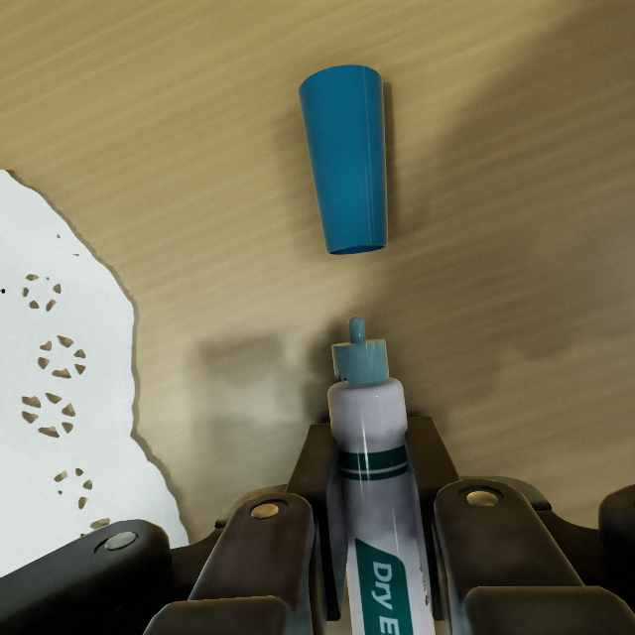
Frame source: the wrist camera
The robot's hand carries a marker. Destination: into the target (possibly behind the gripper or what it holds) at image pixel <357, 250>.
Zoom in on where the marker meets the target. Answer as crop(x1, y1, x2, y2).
crop(200, 130, 580, 510)
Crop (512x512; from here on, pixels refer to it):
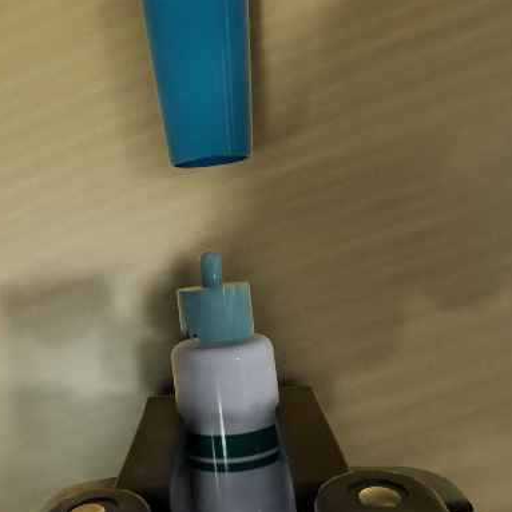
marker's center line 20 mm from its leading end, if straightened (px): (221, 373)
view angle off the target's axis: 83 deg
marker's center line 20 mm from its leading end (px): (223, 373)
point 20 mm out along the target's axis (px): (224, 287)
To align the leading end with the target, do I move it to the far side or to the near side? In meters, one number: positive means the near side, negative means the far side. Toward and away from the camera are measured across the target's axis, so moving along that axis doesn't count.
0.0020
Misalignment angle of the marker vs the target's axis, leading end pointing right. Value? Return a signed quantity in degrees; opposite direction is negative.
-1
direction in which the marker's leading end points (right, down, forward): [-0.12, -0.99, 0.00]
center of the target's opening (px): (211, 161)
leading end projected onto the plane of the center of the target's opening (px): (199, 164)
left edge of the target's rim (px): (173, 166)
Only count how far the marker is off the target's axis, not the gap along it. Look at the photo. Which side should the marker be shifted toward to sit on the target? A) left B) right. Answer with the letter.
B
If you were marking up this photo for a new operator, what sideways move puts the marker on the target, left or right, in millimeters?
Right, 1.9 mm
